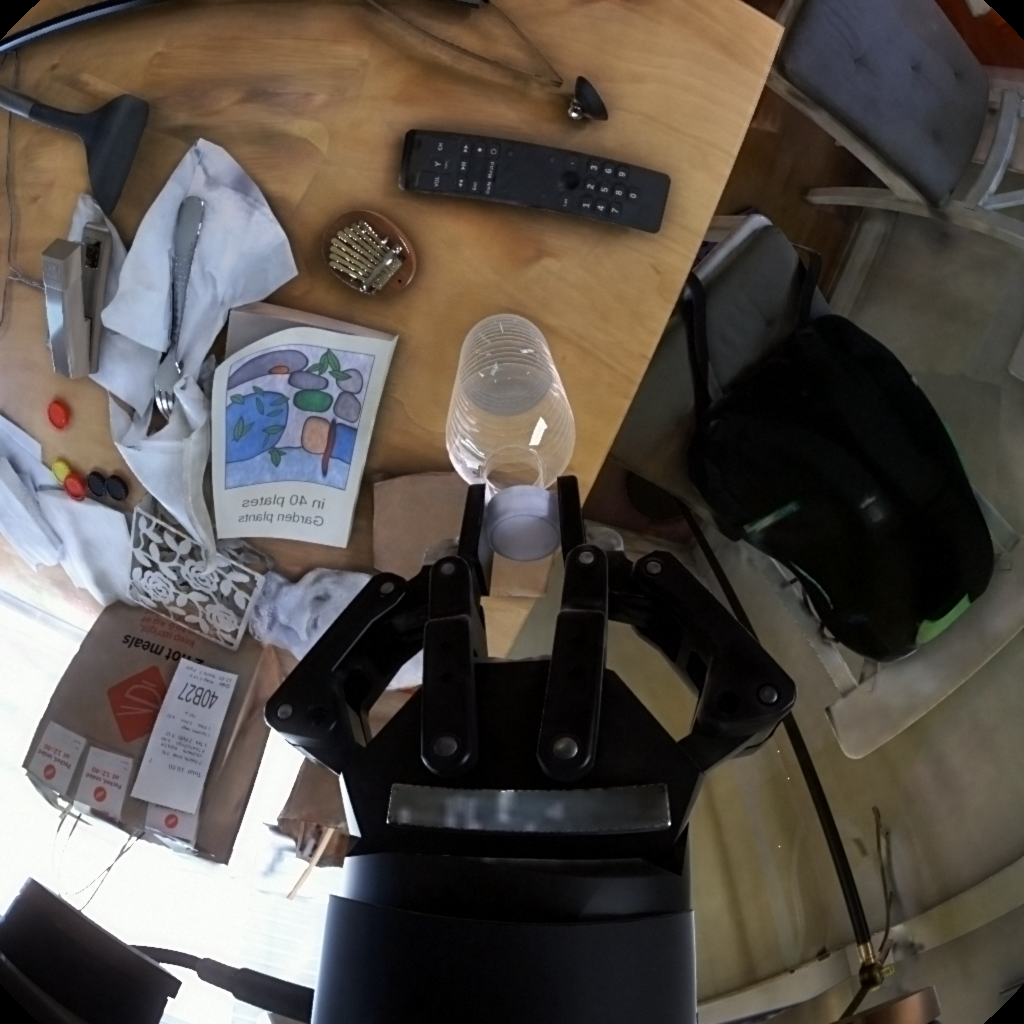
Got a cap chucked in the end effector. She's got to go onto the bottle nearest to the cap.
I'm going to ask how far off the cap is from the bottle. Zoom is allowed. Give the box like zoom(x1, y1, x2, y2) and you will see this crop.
zoom(450, 410, 650, 610)
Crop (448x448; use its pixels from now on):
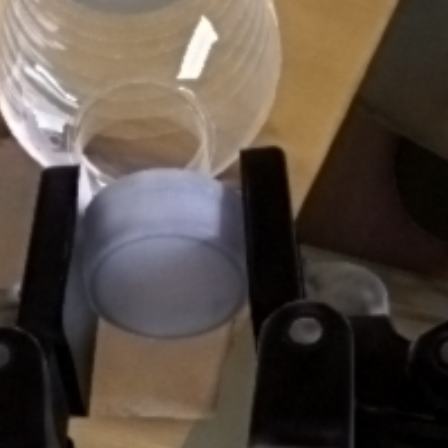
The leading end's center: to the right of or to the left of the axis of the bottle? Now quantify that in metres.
Right, 0.0032 m
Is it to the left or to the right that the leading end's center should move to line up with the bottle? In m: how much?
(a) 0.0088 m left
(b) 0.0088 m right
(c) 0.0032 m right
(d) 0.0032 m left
d
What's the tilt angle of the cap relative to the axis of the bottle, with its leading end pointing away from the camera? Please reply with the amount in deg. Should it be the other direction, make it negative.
-9
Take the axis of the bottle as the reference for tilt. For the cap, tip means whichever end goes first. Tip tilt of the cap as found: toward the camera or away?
As found, the tip is tilted 9° toward the camera.
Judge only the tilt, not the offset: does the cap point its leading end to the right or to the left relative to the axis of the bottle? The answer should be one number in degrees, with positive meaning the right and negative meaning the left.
4
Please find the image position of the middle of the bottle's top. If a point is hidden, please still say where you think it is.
[141, 146]
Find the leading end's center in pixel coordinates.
[167, 233]
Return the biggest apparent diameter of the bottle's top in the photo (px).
149 px
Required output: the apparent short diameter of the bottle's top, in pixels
128 px
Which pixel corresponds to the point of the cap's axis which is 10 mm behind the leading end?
[167, 279]
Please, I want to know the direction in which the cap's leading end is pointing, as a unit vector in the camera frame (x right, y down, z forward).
[0.03, -0.70, 0.71]
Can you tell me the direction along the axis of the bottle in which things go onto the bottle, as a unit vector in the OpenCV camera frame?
[-0.03, -0.57, 0.82]
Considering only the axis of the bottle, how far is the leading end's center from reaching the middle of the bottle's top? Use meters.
0.0293 m
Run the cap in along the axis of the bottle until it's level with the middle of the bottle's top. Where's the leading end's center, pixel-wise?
[158, 140]
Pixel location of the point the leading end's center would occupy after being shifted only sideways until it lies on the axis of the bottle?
[148, 239]
